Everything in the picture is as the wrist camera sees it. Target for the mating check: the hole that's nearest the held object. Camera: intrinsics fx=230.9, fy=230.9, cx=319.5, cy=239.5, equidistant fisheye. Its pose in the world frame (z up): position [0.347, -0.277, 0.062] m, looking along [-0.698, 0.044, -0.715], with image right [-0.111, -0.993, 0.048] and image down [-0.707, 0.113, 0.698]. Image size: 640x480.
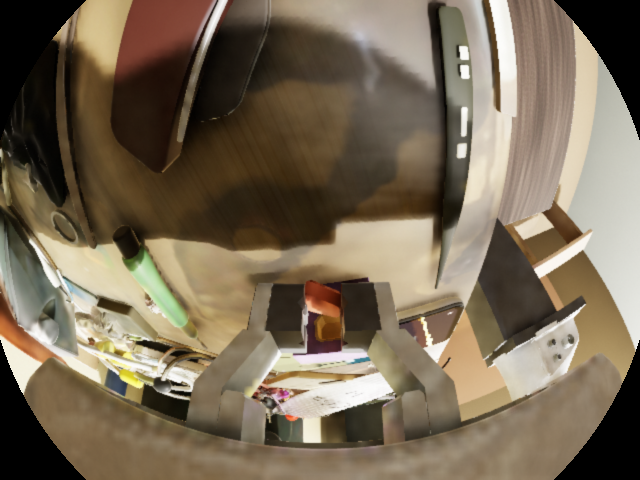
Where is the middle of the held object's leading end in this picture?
x=324, y=308
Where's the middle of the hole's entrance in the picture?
x=339, y=325
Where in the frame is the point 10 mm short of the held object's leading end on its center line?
x=322, y=295
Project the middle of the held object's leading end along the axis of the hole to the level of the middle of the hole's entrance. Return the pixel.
x=332, y=326
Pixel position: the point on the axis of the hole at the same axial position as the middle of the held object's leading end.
x=332, y=306
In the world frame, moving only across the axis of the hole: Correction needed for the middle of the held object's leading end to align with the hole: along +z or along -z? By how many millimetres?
-z, 0.3 mm
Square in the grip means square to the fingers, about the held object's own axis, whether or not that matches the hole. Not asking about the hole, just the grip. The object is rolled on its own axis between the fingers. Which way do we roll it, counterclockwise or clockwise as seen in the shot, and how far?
Counterclockwise, 17.6°
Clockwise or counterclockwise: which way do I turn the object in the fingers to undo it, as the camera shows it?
counterclockwise
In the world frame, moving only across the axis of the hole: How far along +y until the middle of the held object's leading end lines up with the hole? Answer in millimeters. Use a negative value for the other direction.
-3.0
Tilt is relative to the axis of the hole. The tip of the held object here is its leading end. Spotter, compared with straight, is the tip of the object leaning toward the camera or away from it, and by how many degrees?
Away from the camera, 5.1°
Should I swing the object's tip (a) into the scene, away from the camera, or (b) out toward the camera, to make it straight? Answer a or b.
b
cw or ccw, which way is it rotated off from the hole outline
cw
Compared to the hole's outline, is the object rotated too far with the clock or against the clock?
with
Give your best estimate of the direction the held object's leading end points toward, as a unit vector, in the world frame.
[-1.00, 0.02, -0.07]
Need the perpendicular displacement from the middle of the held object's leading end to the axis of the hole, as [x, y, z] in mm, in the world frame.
[0.3, -3.0, -0.3]
